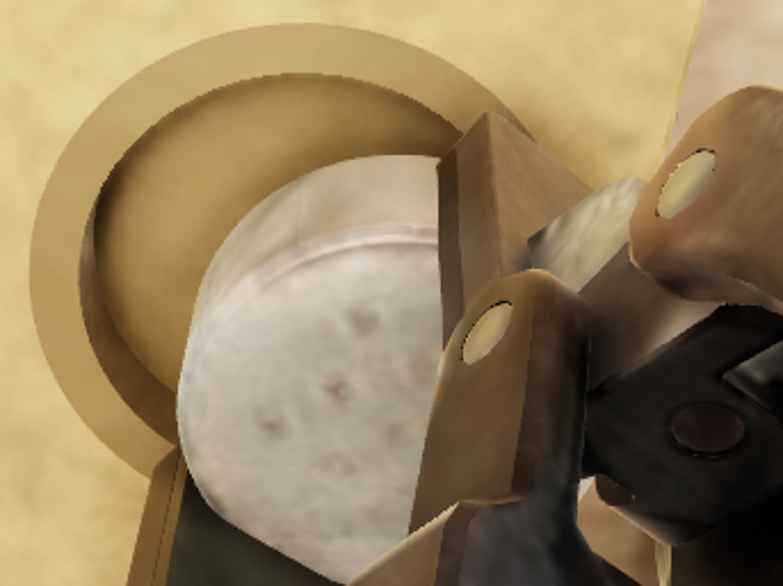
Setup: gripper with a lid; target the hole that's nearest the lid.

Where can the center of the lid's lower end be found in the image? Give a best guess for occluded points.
[395, 334]
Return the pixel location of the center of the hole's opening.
[305, 289]
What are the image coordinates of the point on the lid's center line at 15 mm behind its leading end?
[396, 420]
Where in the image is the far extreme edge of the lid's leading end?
[386, 500]
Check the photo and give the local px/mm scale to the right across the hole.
9.9
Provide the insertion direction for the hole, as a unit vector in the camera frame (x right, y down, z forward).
[-0.05, -0.42, 0.91]
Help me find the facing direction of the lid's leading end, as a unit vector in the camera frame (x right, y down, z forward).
[-0.05, -0.48, 0.88]
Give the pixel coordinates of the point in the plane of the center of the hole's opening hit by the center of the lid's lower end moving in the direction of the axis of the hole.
[395, 313]
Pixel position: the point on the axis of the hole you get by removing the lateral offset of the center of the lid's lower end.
[303, 310]
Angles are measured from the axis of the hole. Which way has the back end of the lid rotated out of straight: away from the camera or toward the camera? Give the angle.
Away from the camera, 4°
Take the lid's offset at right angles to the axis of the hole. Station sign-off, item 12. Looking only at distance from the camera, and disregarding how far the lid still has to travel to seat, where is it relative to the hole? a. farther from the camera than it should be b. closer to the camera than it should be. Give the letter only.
a
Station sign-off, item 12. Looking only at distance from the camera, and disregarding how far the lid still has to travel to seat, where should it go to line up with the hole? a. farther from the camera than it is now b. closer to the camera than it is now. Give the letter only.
b
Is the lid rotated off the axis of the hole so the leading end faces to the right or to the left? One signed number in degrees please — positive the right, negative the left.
0
